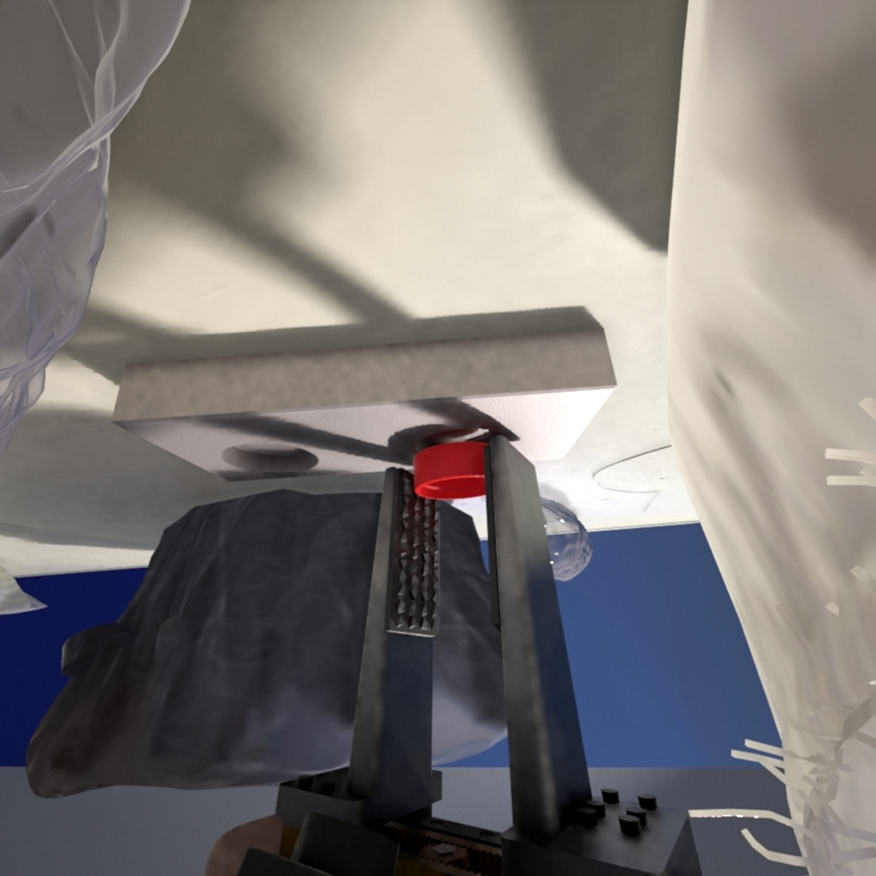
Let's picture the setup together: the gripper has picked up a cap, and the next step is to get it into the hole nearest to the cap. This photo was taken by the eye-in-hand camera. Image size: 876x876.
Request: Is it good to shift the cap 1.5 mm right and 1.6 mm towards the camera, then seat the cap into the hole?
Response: Yes. It's already straight, so go ahead.
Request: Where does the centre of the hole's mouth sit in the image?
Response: (461, 446)
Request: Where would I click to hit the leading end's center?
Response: (458, 456)
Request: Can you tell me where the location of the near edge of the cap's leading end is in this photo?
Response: (456, 440)
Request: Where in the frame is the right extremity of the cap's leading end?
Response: (502, 452)
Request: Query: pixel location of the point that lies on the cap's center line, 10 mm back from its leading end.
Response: (460, 484)
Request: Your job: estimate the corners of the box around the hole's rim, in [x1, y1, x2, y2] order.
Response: [415, 428, 507, 460]
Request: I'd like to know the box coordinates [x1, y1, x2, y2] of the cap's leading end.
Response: [413, 440, 502, 469]
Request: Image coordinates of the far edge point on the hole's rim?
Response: (462, 460)
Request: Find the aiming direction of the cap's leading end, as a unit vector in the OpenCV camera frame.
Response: [-0.06, -0.93, 0.36]
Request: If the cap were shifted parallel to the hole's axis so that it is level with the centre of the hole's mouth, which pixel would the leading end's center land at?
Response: (457, 448)
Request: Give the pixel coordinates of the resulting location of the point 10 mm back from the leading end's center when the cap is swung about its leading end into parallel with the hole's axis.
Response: (460, 484)
